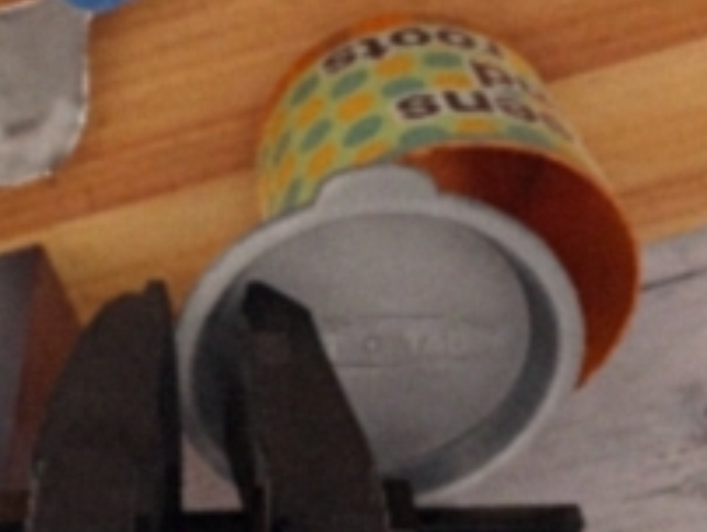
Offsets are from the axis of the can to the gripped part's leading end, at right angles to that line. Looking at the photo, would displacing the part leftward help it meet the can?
No
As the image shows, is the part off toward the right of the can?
No
